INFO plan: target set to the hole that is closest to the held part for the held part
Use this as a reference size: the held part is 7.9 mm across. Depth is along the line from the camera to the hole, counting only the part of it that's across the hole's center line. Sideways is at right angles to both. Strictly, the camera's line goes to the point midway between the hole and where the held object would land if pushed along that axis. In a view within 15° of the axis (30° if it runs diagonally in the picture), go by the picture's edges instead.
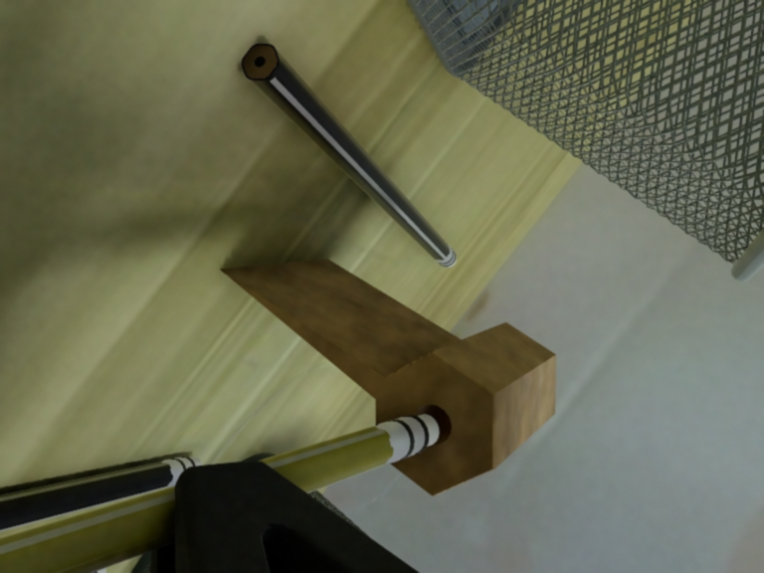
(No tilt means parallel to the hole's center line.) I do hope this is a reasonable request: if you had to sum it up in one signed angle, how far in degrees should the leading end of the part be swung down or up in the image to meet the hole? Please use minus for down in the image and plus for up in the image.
+7.8°
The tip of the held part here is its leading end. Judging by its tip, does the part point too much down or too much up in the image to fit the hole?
down
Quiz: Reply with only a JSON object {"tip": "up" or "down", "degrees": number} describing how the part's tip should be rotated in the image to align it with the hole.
{"tip": "up", "degrees": 7.8}
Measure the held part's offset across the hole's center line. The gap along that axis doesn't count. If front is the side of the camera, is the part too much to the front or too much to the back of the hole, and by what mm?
Too much to the back, 1.1 mm.
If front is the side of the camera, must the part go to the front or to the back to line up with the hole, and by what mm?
To the front, 1.1 mm.
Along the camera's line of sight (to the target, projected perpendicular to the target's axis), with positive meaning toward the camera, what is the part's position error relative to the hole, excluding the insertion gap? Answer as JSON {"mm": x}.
{"mm": -1.1}
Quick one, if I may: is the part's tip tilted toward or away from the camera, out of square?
Toward
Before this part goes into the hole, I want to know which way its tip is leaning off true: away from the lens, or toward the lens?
Toward the lens
